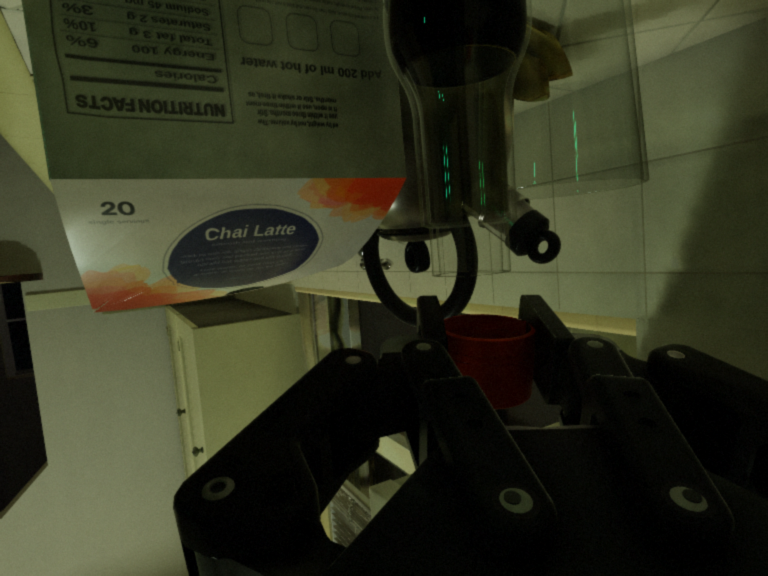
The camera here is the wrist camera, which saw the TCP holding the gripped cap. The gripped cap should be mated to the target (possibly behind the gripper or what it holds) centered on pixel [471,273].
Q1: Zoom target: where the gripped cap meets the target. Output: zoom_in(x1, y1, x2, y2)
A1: zoom_in(360, 240, 560, 440)
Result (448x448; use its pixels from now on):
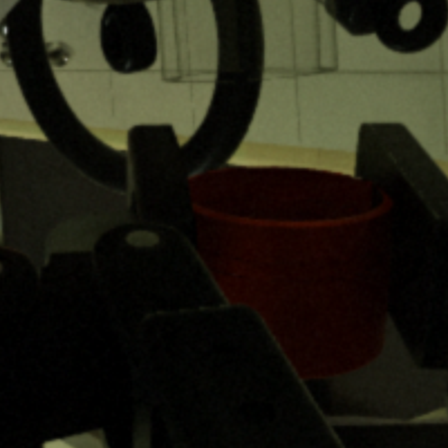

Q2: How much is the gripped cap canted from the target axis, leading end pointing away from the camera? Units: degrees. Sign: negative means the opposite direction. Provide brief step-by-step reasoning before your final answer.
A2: Leading end at (280, 191)
20 mm back along its center line: (277, 319)
If it were straight, that would be at (288, 324)
The difference has a component of 3.8 px further from the camera
At about 2.0 px/mm, that's 3.8 / 2.0 = 1.9 mm
Its back end leans asin(1.9 / 20) = 5° that way, so its leading end points nearer to the camera
So: -5

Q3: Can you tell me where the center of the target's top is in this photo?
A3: (249, 74)

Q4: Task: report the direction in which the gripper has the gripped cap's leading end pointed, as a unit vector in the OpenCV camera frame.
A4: [-0.02, -0.98, -0.19]

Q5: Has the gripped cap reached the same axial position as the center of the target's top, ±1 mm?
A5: No

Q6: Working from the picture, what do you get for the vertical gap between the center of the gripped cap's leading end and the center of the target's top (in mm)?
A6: 17.3 mm

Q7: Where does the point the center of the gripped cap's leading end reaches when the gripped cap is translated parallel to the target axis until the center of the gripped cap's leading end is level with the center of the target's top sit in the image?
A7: (273, 75)
